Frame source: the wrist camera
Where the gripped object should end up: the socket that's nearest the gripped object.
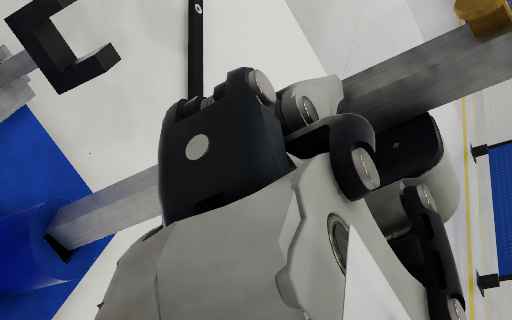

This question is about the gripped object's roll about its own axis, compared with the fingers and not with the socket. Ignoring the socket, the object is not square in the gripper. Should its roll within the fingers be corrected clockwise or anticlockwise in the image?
Clockwise
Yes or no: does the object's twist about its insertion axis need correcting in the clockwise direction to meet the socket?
Yes
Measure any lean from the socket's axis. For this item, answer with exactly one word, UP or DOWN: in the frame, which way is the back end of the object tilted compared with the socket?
UP
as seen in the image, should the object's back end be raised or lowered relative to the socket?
it should be lowered.
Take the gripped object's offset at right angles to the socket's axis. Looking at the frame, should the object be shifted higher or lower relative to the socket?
Lower
